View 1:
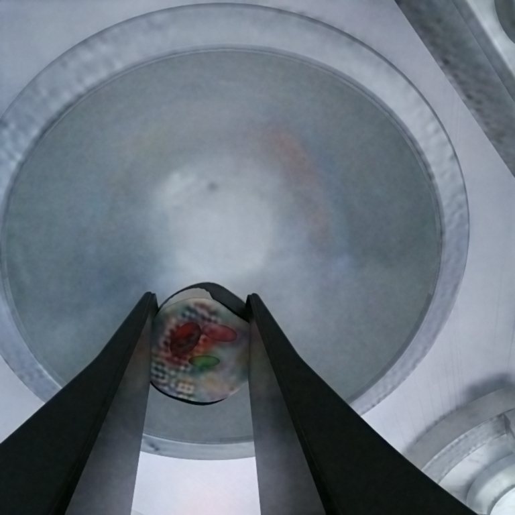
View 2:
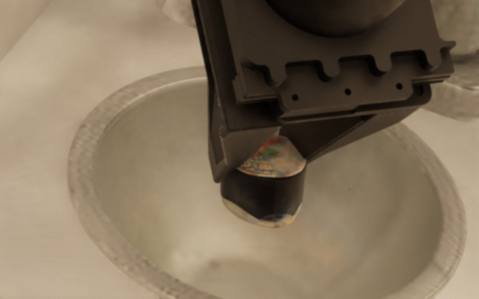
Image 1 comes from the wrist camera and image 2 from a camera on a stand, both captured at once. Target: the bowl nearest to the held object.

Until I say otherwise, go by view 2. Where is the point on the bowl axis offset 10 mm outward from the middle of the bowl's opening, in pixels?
(275, 165)
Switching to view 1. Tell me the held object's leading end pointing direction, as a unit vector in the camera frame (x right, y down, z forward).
[-0.13, -0.31, 0.94]
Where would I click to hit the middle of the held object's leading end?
(205, 326)
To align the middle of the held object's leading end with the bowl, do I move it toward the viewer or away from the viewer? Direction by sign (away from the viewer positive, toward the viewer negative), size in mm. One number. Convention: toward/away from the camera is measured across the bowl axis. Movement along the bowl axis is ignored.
-12.0
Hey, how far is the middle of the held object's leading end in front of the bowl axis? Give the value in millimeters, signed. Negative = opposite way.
-12.0
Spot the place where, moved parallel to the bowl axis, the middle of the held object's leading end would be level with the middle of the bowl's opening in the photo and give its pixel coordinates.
(205, 322)
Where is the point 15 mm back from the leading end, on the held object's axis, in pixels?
(206, 349)
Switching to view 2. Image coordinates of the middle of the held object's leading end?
(262, 205)
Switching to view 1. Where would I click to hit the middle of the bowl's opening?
(234, 289)
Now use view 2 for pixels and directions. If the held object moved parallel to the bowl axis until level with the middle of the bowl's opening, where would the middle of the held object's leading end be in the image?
(261, 209)
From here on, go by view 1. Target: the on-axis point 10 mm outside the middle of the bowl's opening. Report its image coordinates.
(237, 305)
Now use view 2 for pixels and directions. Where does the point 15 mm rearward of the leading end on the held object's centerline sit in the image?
(268, 173)
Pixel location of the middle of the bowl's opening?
(270, 185)
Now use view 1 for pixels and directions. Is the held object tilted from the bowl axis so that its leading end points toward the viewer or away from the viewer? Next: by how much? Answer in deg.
away, 7°
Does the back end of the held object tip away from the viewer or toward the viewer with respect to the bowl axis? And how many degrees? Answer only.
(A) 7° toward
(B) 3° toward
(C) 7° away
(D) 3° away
A
